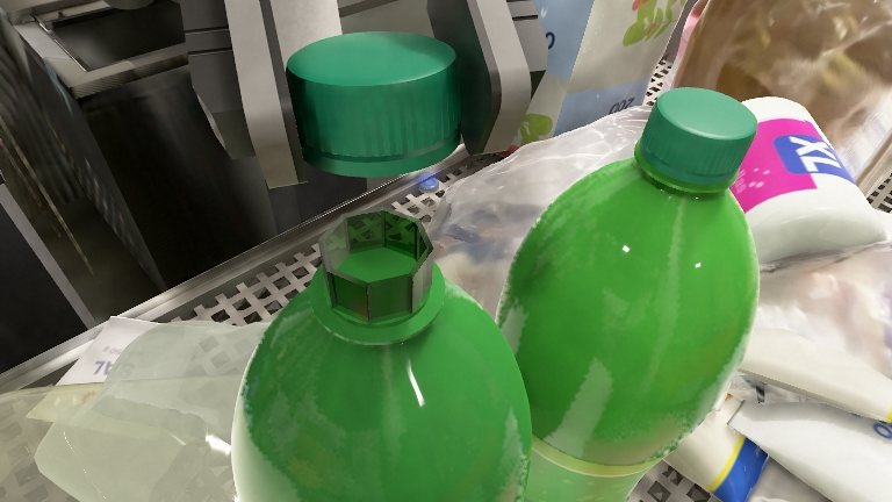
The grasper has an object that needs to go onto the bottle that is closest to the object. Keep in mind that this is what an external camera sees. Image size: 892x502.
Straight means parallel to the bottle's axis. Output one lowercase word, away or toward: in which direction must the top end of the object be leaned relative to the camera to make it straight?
toward
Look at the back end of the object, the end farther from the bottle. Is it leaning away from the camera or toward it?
Away
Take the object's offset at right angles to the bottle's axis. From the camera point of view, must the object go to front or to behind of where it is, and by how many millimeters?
To front, 2.4 mm
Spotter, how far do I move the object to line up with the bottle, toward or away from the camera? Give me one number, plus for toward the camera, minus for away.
+2.4 mm
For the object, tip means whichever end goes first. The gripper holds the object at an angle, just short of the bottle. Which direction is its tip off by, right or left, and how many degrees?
Right, 2.9 degrees
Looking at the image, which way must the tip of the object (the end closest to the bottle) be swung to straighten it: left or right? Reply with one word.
left
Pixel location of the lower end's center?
(380, 138)
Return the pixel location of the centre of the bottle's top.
(376, 244)
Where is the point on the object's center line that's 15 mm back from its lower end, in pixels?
(372, 60)
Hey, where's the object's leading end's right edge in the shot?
(459, 132)
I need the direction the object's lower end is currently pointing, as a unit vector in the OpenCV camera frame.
[0.02, 0.80, 0.60]
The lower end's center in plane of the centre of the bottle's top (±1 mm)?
No
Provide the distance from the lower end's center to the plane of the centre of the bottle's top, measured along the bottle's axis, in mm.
26.6 mm
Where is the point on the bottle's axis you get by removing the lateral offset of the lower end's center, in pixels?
(370, 145)
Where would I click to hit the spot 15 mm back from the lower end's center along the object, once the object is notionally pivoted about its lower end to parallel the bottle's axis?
(377, 65)
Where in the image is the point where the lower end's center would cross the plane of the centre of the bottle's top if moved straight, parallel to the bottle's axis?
(384, 236)
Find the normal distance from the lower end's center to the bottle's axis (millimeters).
3.0 mm
